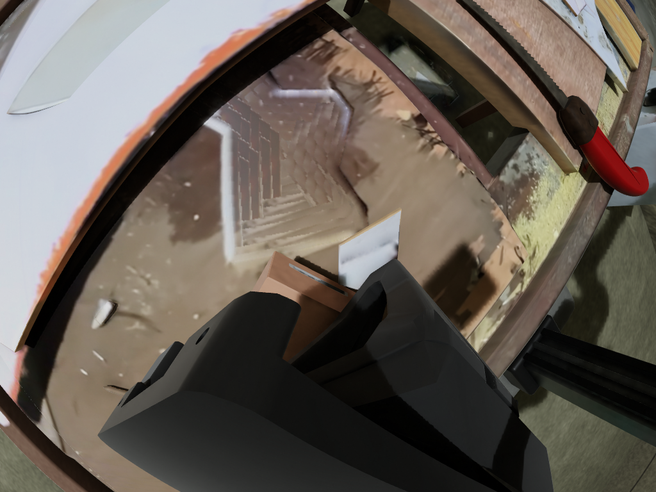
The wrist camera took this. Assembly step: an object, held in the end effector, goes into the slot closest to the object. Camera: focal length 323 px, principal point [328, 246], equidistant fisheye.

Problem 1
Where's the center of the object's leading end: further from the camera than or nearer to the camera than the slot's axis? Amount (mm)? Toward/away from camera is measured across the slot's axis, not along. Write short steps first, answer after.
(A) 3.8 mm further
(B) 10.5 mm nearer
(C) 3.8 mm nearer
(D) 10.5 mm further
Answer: Leading end at [344, 287], slot at [319, 280]
Gap along the axis ≈ 2.4 mm
Pushed straight in, it lands at [341, 291]
Its miss has a component of 3.5 px further from the camera
Scale that way ≈ 0.93 px/mm
Offset = 3.5 / 0.93 = 3.8 mm
=> A
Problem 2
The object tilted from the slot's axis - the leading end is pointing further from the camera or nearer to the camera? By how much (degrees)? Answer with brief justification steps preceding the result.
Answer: If it were straight, the object would be seen about 68° from end-on
It's seen about 69° from end-on
Its tail end leans 69 - 68 = 1° further from the camera, so its leading end points nearer to the camera
=> nearer, 1°
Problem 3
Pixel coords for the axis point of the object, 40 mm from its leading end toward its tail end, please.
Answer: [397, 209]
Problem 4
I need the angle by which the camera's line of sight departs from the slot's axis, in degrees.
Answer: 66°
